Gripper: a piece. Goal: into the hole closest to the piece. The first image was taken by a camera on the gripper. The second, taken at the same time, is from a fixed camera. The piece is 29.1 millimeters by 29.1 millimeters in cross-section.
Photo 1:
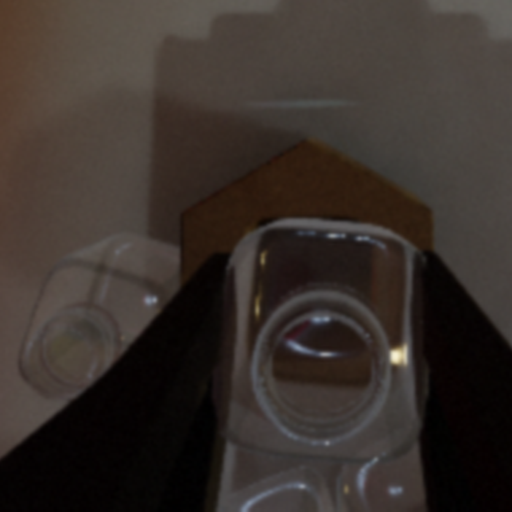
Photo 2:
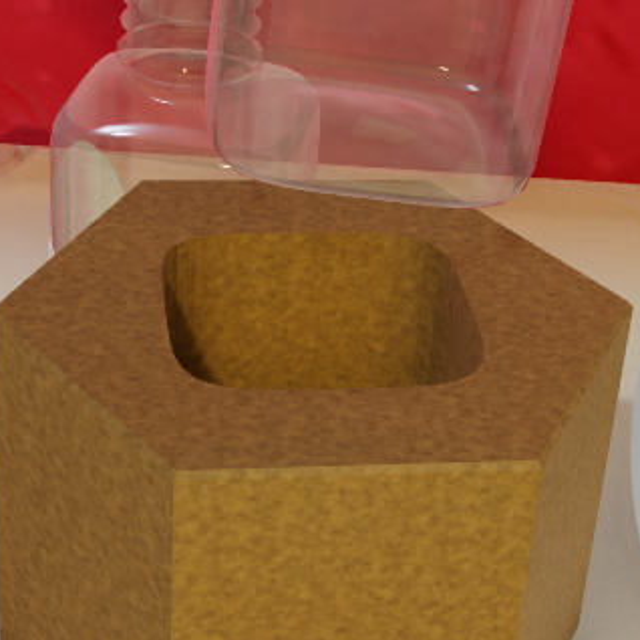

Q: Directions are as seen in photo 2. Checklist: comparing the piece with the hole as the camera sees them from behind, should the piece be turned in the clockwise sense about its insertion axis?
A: No

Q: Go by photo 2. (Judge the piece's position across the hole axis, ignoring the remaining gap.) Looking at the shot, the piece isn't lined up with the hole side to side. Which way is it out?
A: Right

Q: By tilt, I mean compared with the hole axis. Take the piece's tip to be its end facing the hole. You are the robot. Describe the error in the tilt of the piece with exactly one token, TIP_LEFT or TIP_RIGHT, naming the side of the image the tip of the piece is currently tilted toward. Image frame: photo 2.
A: TIP_LEFT

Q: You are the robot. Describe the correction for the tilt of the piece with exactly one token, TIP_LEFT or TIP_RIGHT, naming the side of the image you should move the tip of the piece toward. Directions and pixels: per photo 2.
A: TIP_RIGHT

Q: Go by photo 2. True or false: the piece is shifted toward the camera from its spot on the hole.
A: True

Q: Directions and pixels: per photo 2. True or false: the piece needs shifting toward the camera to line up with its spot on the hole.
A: False
